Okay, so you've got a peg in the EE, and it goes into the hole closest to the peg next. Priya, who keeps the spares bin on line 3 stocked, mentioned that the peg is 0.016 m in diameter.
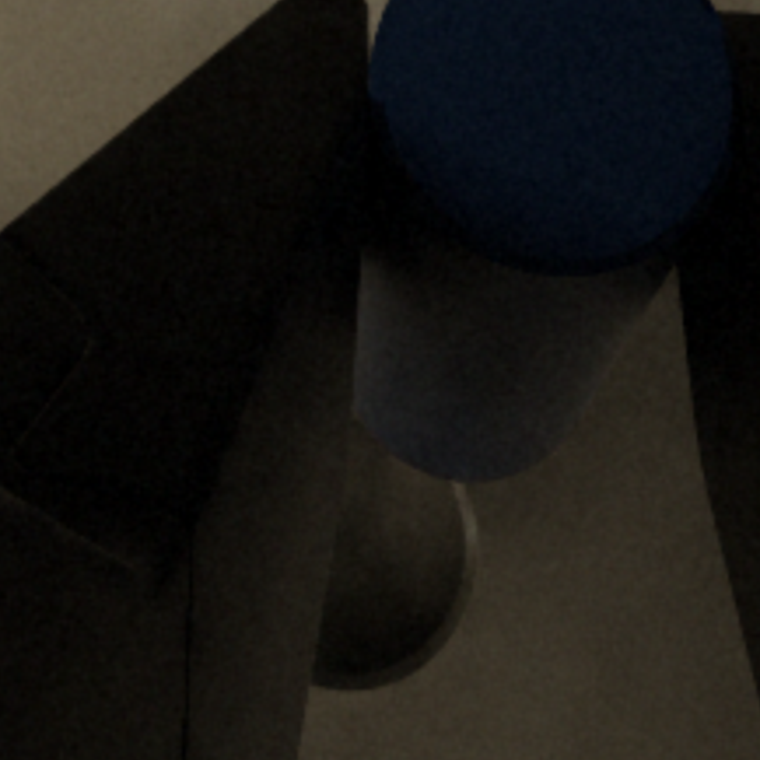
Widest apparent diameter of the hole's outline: 278 px
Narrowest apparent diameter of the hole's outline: 248 px

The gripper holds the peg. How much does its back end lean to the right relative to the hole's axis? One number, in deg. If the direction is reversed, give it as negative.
2

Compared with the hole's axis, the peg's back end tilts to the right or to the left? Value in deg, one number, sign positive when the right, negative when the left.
2
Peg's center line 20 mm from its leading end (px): (495, 258)
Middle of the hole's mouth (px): (350, 546)

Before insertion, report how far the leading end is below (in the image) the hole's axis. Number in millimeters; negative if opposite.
-11.6

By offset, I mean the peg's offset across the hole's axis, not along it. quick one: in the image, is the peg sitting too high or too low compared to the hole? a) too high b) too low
a
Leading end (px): (466, 343)

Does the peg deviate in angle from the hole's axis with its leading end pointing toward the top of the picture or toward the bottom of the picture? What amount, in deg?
Down, 9 degrees

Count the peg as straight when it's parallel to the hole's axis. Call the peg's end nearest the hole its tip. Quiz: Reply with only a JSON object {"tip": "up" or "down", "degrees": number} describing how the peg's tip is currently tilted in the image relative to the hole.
{"tip": "down", "degrees": 9}

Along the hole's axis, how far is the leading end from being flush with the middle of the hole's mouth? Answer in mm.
Can't tell exactly from nearly end-on: probably 4 to 21 mm. A side view would help.
